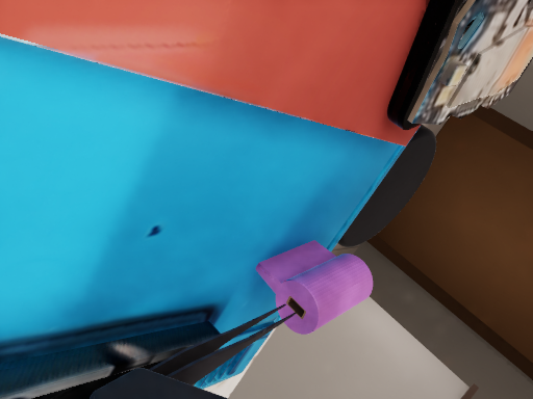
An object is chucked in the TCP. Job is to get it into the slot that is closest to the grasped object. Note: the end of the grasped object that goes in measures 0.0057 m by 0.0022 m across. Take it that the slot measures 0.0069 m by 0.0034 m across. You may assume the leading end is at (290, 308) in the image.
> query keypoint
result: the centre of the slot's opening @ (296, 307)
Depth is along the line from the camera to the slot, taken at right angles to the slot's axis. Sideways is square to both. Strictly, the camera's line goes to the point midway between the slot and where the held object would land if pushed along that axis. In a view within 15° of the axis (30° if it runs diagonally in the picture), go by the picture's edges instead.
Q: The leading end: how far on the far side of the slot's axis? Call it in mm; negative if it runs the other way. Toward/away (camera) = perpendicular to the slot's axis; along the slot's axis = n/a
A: -0.5
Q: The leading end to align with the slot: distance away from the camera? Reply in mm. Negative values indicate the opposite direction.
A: 0.5
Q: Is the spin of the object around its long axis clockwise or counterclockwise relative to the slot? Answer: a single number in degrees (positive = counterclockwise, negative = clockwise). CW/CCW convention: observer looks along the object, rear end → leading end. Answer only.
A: 6.3
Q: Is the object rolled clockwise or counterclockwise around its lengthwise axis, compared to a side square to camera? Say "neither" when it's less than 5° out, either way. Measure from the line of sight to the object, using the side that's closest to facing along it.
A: counterclockwise
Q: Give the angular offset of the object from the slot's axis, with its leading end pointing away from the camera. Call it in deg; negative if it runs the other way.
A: 5.5
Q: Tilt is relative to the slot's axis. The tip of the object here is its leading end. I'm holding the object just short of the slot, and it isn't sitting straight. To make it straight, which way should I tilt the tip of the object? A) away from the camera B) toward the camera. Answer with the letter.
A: B
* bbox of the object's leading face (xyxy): [284, 303, 296, 314]
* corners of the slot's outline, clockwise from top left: (291, 297), (304, 311), (301, 317), (287, 304)
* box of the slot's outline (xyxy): [287, 297, 304, 317]
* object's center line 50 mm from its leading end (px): (179, 373)
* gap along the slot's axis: 3.1 mm
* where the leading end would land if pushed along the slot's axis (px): (296, 305)
